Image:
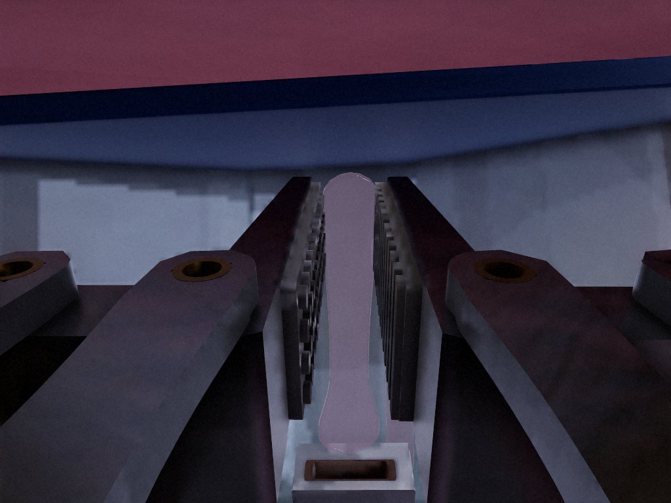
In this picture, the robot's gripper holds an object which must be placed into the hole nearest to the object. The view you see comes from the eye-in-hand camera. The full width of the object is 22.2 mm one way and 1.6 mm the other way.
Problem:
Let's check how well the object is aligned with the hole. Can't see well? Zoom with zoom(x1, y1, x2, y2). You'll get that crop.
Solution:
zoom(210, 183, 530, 503)
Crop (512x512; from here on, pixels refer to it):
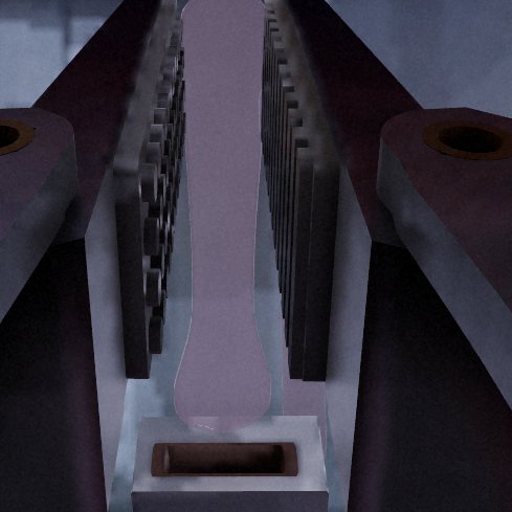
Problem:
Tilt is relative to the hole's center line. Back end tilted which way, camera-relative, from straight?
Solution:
Toward the camera.
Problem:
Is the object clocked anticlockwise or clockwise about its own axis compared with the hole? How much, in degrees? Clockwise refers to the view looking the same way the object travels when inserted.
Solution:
4° anticlockwise
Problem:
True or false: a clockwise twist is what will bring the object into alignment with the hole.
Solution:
True
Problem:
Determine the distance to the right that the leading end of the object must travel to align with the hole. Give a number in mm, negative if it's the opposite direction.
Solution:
0.2
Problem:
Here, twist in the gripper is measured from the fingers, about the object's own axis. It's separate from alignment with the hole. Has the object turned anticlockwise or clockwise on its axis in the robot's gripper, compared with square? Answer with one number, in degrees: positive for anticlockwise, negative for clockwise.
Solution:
4
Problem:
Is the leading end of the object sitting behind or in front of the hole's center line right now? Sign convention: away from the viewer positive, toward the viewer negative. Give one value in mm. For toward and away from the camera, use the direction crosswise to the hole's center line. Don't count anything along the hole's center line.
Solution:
7.5
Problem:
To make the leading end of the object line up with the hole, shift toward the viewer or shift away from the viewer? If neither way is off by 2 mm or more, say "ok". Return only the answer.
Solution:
Toward
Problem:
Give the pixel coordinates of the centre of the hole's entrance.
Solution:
(224, 459)
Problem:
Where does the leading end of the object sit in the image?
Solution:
(222, 430)
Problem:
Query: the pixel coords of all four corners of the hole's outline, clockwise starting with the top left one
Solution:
(165, 445), (283, 445), (285, 473), (163, 473)
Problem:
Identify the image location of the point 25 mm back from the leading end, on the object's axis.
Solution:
(222, 373)
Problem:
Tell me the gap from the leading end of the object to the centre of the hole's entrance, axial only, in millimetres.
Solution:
0.6
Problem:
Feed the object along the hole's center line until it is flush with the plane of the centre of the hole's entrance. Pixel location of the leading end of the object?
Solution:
(222, 431)
